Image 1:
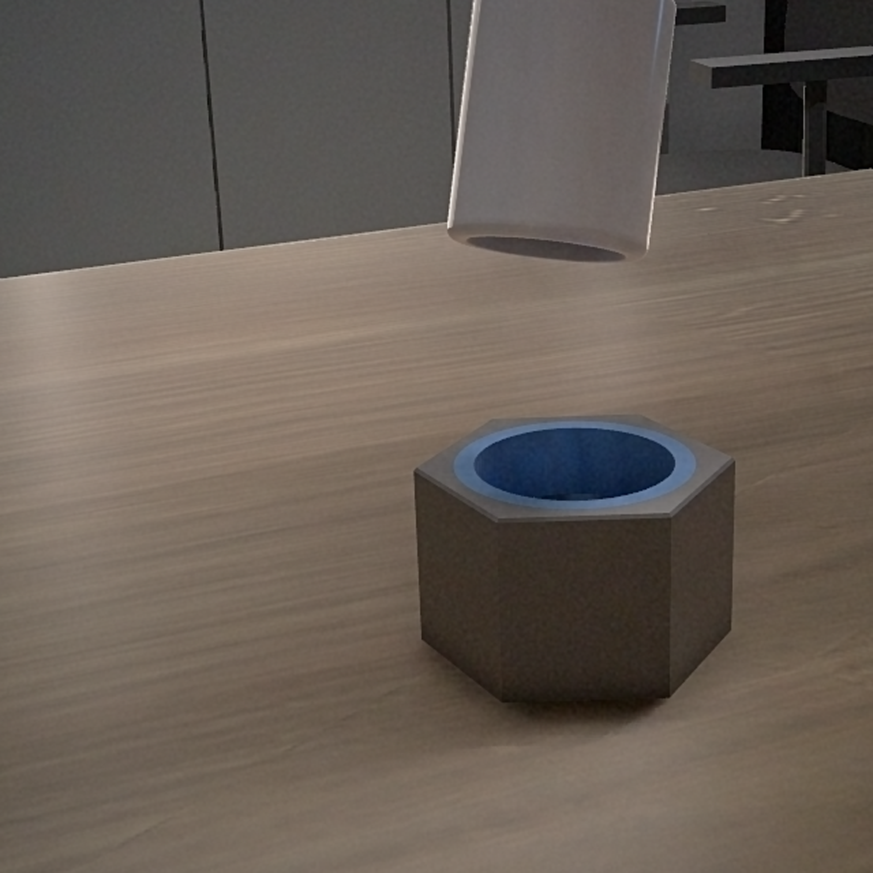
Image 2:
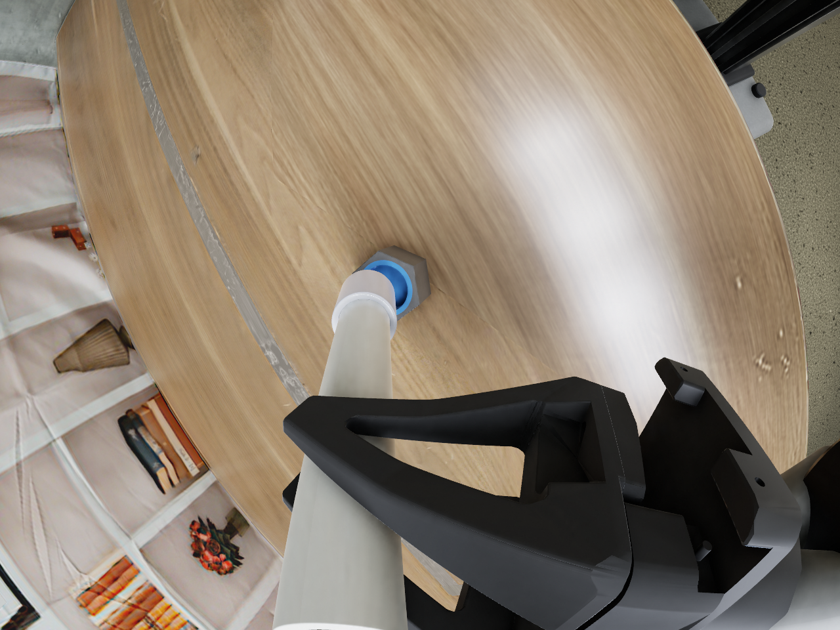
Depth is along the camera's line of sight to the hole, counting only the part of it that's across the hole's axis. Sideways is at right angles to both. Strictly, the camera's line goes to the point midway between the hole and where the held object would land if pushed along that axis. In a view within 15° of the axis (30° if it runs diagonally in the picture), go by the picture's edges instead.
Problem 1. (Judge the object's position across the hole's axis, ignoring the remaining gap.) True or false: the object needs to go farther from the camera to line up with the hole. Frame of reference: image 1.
False
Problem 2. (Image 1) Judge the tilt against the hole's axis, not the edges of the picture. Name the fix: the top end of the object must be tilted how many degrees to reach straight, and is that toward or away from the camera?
21 degrees toward the camera
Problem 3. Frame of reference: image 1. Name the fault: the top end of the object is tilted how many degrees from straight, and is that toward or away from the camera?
21 degrees away from the camera
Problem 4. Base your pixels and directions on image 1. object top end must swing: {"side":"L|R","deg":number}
{"side":"L","deg":7}
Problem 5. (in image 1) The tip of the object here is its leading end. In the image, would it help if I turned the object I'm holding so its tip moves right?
Yes
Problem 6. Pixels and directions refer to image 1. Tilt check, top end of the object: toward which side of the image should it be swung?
Left
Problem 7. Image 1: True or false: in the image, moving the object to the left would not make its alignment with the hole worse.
False
